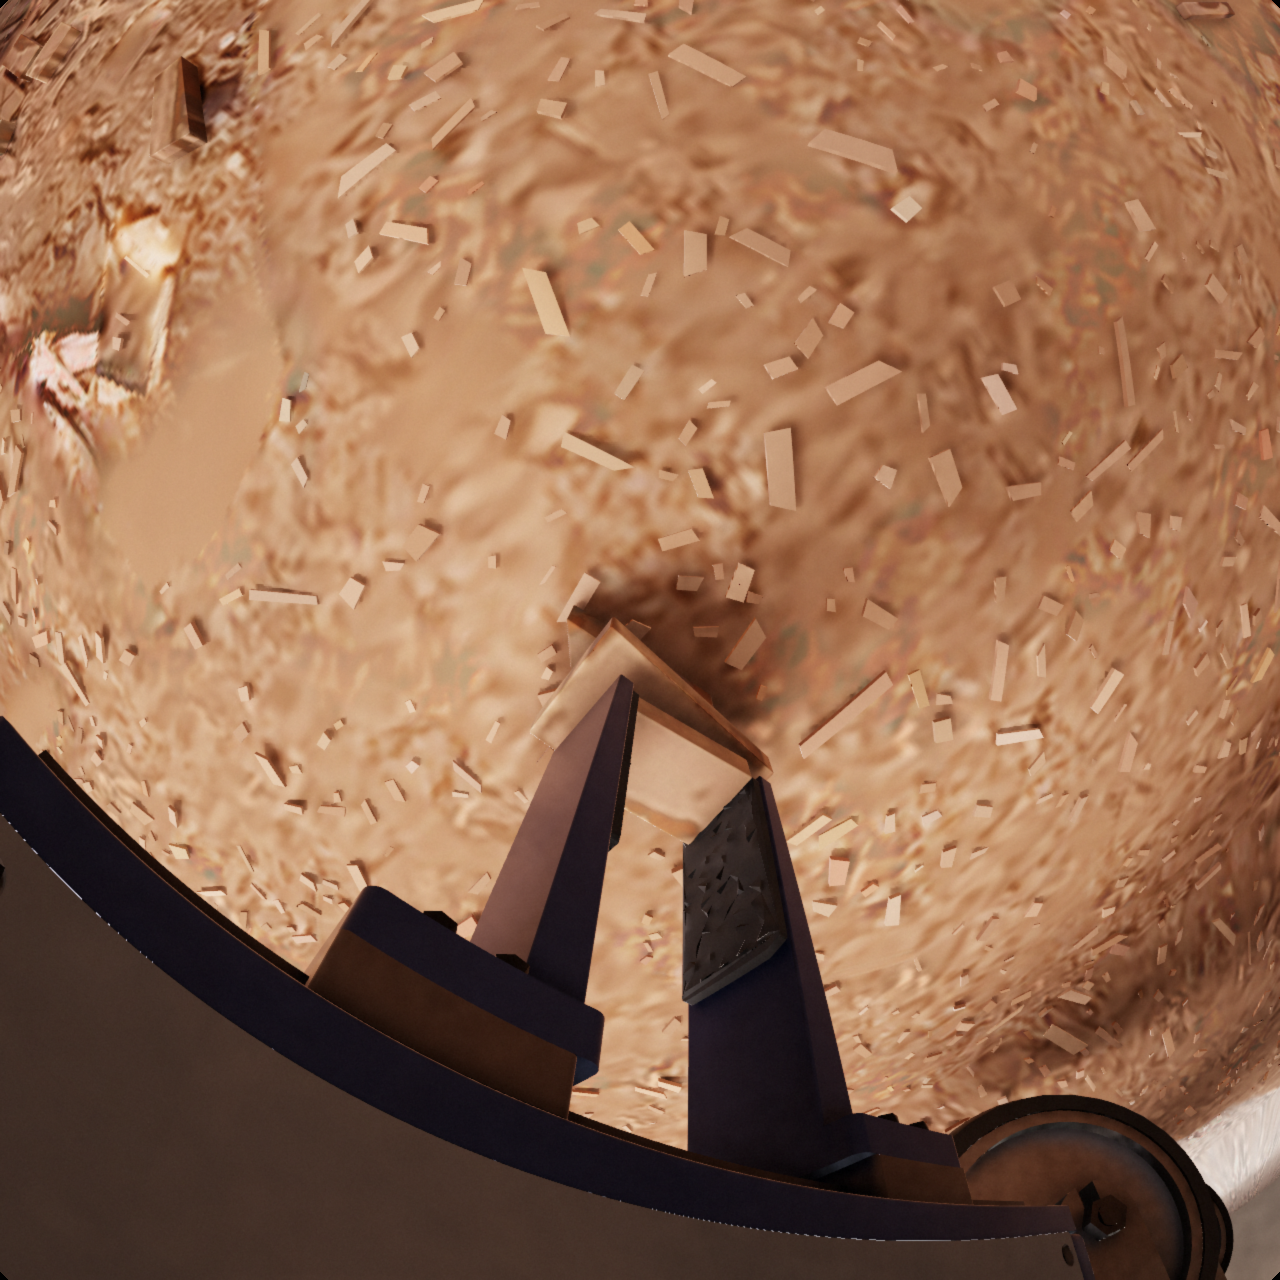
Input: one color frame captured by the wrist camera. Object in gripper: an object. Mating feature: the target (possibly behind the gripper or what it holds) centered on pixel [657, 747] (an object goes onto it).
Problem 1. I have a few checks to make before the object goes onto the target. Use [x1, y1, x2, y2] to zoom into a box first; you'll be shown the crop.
[400, 480, 870, 950]
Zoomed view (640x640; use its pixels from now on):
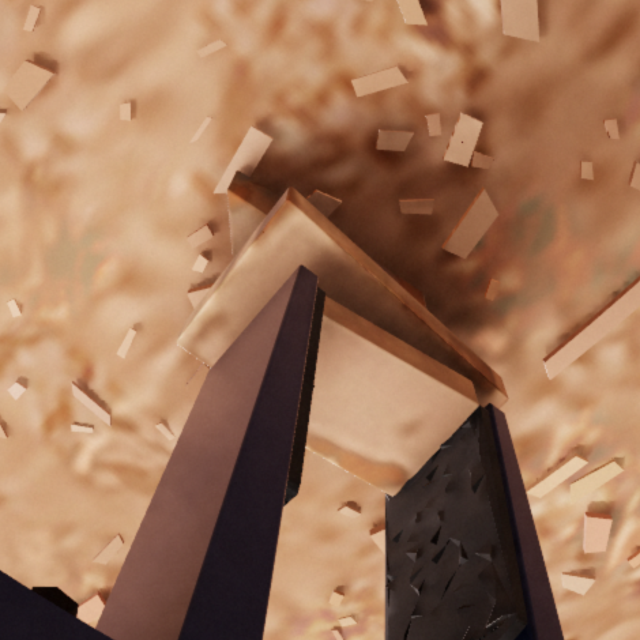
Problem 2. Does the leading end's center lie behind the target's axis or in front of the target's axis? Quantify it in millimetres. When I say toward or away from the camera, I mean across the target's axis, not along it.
2.6 mm behind
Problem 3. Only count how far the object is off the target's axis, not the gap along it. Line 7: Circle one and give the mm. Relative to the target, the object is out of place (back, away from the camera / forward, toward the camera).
Back, away from the camera, 2.6 mm
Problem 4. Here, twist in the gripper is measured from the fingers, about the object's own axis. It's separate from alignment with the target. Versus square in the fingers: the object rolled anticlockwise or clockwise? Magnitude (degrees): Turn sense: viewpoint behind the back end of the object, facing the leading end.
3.8° anticlockwise
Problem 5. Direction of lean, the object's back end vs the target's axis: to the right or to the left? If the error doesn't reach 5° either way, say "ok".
ok
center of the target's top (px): [351, 364]
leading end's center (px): [357, 384]
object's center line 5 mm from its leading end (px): [358, 398]
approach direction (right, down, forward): [0.02, -0.30, 0.95]
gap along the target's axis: 2.9 mm
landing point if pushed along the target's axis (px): [357, 376]
